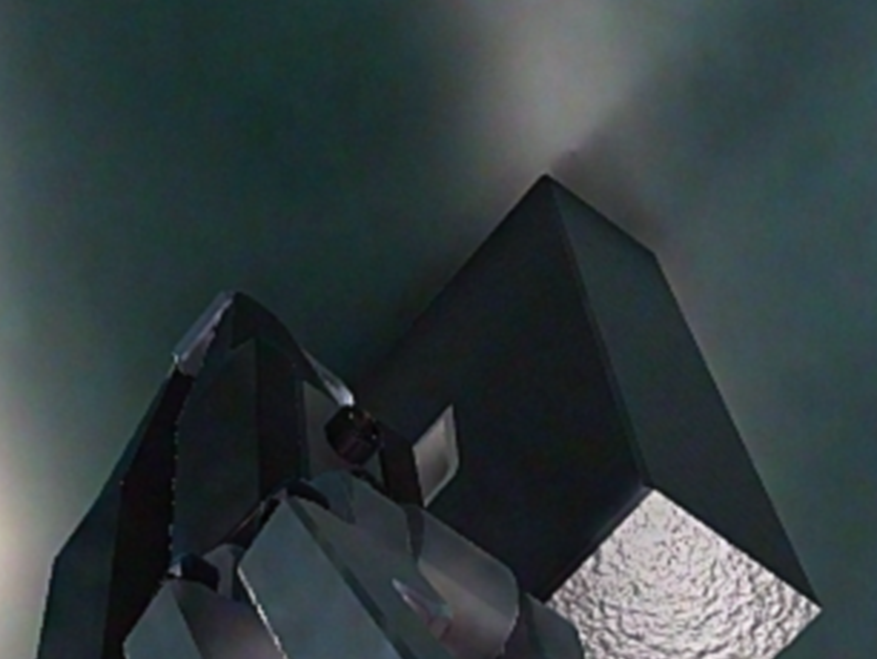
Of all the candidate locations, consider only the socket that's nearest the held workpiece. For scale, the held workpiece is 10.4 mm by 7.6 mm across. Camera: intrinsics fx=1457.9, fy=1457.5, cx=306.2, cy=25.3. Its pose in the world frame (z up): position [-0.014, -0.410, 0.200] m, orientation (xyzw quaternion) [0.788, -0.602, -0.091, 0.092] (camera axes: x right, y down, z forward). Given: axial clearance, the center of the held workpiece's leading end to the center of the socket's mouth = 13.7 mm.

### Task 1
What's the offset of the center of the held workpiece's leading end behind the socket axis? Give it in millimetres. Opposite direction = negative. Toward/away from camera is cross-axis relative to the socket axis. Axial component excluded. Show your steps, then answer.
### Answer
Leading end at (324, 426), socket at (408, 487)
Gap along the axis ≈ 13.7 mm
Pushed straight in, it lands at (413, 488)
Its miss has a component of 5.0 px toward the viewer
Scale that way ≈ 2.97 px/mm
Offset = 5.0 / 2.97 = 1.7 mm
=> -1.7

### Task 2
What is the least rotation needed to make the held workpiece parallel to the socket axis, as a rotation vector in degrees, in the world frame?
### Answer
[2, -1, 3]

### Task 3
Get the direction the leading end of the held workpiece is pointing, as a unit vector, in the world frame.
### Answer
[-0.43, -0.90, 0.04]

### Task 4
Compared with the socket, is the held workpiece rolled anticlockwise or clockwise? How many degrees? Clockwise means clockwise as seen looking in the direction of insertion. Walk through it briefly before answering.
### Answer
Across its leading end, its midline runs from (296, 460) to (351, 392)
Matched to the socket, that would run from (296, 454) to (352, 397)
So it's rolled about 19° anticlockwise
=> anticlockwise, 19°

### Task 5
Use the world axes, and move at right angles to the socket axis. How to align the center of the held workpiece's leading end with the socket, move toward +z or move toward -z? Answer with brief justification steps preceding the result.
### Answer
Move toward the bottom of the picture ≈ 0.3 mm, along [-0.84, 0.34, 0.43]
Move away from the viewer ≈ 1.7 mm, along [-0.40, 0.16, -0.90]
z: 0.3 × 0.43 + 1.7 × -0.9 = -1.4 mm
=> -z

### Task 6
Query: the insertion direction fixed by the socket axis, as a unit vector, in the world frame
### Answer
[-0.38, -0.93, 0.00]
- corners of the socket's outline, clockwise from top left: (443, 418), (449, 472), (371, 559), (370, 500)
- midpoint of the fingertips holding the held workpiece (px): (231, 323)
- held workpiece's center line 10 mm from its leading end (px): (261, 375)
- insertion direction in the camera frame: [0.80, 0.59, 0.13]
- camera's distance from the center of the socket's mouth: 18.9 cm
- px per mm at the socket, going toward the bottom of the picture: 8.3
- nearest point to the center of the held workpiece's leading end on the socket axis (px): (319, 425)
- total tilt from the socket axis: 4°
